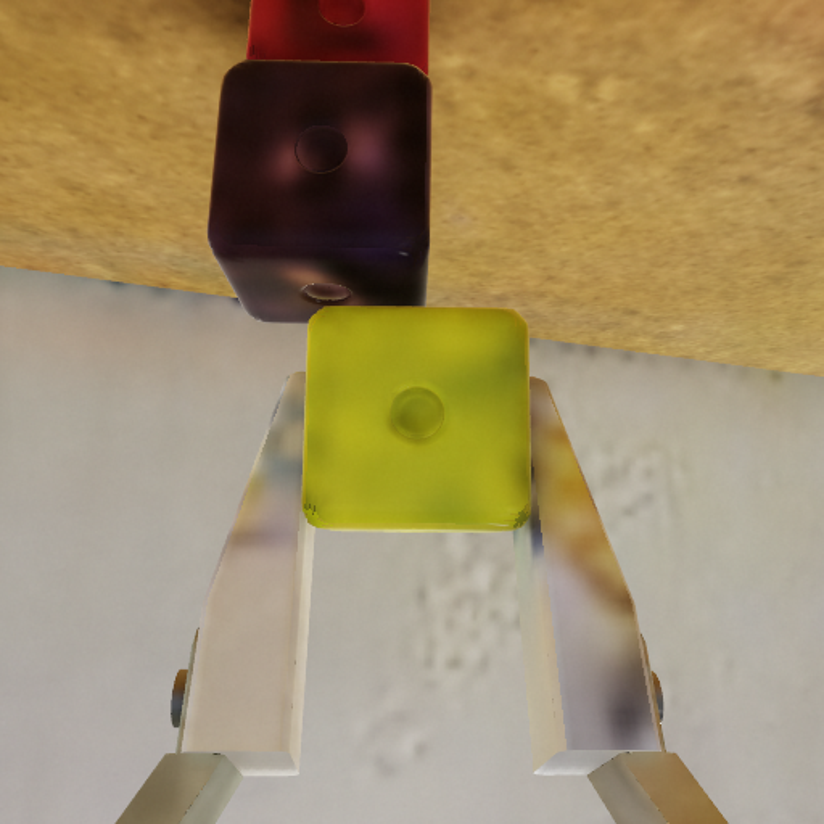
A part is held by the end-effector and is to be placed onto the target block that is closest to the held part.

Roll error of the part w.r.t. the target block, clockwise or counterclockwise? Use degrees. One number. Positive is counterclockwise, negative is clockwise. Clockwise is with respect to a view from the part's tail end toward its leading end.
0
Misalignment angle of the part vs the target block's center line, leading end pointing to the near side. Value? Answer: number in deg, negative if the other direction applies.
4
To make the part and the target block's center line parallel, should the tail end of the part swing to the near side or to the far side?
near side
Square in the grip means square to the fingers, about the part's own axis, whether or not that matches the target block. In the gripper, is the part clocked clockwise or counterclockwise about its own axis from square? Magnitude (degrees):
3 degrees counterclockwise
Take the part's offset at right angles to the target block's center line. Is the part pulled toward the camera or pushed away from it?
pushed
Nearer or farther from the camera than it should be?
farther
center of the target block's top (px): (326, 294)
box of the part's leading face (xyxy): [309, 301, 527, 356]
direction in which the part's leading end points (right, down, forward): [0.01, -0.99, 0.17]
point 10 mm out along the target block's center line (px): (324, 348)
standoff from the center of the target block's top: 5.4 mm
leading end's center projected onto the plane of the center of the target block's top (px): (417, 303)
